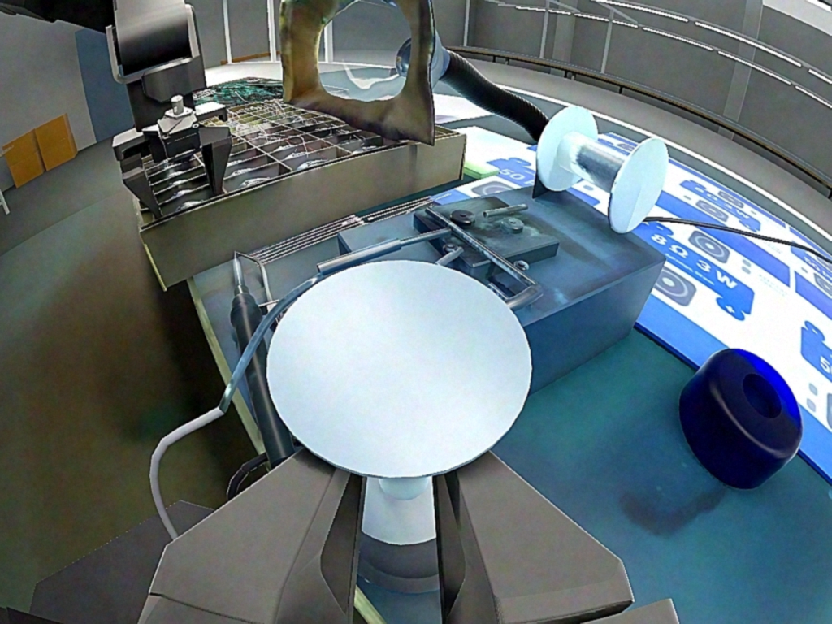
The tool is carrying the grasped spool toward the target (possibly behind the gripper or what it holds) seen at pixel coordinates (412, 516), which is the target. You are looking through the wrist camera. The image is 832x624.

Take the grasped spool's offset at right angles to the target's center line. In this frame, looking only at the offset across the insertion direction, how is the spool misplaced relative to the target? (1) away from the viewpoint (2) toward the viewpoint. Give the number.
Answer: 1
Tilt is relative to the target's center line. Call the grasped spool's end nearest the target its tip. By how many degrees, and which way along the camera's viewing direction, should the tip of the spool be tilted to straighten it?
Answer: 5° toward the camera
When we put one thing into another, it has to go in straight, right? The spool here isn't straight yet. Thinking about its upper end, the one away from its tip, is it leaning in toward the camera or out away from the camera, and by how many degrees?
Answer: In toward the camera, 5 degrees.
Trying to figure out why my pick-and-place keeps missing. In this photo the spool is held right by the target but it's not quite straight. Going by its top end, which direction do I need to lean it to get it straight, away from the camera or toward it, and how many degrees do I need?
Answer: Away from the camera, 5°
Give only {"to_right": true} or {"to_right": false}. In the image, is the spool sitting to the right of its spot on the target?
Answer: {"to_right": false}
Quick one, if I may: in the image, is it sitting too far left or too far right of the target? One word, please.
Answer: left
